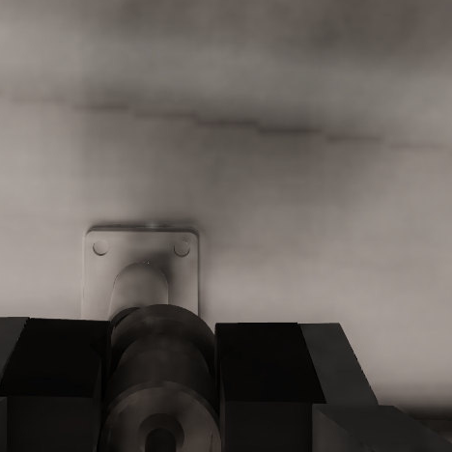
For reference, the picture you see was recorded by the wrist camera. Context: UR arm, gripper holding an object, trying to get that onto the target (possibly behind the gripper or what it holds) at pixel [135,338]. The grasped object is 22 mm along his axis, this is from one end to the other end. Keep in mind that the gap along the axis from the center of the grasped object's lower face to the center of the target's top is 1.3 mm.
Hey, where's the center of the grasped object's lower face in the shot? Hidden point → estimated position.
(163, 359)
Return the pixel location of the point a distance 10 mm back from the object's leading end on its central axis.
(161, 414)
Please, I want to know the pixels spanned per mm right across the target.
7.7
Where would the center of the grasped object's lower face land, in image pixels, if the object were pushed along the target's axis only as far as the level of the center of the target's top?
(163, 354)
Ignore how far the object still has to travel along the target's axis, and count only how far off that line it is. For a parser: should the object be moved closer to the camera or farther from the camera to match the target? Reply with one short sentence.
It should be moved closer to the camera.
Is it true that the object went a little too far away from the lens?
Yes
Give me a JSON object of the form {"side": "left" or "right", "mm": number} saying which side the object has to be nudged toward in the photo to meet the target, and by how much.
{"side": "left", "mm": 3.7}
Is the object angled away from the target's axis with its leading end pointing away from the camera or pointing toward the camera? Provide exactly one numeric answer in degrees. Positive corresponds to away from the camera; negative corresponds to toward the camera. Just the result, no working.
-5.5
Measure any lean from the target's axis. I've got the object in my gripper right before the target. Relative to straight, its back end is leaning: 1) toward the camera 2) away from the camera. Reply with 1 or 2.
2
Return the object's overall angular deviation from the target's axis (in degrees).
5.5
